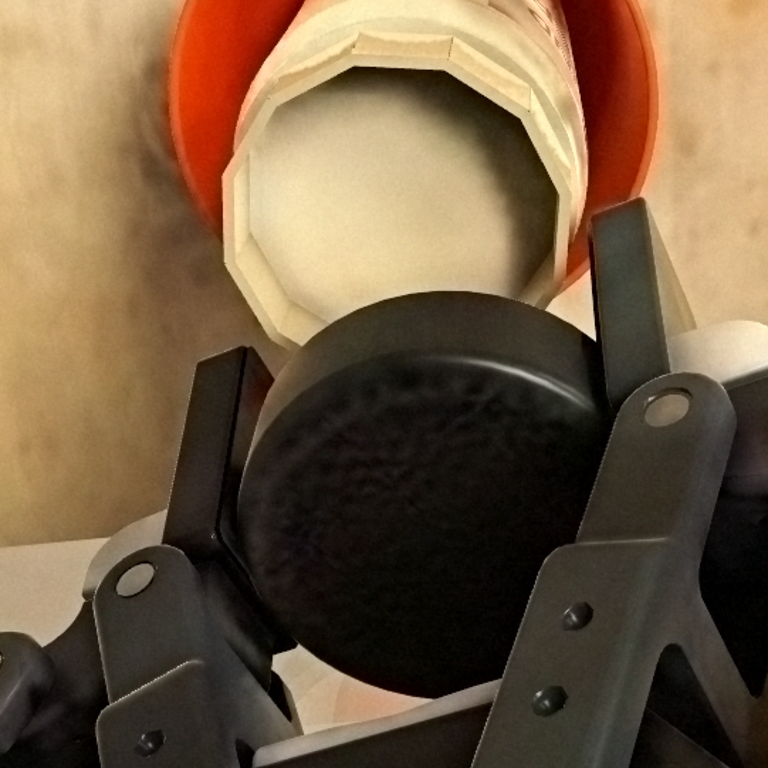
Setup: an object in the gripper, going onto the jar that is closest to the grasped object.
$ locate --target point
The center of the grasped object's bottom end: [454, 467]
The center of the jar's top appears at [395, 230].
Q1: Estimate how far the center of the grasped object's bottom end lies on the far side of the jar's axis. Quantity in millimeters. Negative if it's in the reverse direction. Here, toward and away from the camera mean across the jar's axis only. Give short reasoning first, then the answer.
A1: Leading end at [454, 467], jar at [395, 230]
Gap along the axis ≈ 12.5 mm
Pushed straight on, it lands at [459, 422]
Its miss has a component of 180.5 px farther from the camera
Scale that way ≈ 7.47 px/mm
Offset = 180.5 / 7.47 = 24.2 mm
So: 24.2

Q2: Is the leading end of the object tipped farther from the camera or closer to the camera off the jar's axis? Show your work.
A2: If it were straight, the object would be seen about 27° from end-on
It's seen about 35° from end-on
Its tail end leans 35 - 27 = 8° farther from the camera, so its leading end points closer to the camera
So: Closer

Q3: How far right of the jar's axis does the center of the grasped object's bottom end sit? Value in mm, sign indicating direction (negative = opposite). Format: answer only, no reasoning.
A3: 11.5

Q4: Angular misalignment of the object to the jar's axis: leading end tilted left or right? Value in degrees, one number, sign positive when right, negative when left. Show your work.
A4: Leading end at [454, 467]
10 mm back along its center line: [450, 517]
If it were straight, that would be at [450, 507]
The difference has a component of 1.7 px right
At about 8.68 px/mm, that's 1.7 / 8.68 = 0.2 mm
Its tail end leans asin(0.2 / 10) = 1° that way, so its leading end points left
So: -1

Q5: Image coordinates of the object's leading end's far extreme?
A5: [427, 621]

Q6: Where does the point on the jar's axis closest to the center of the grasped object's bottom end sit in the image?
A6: [387, 266]
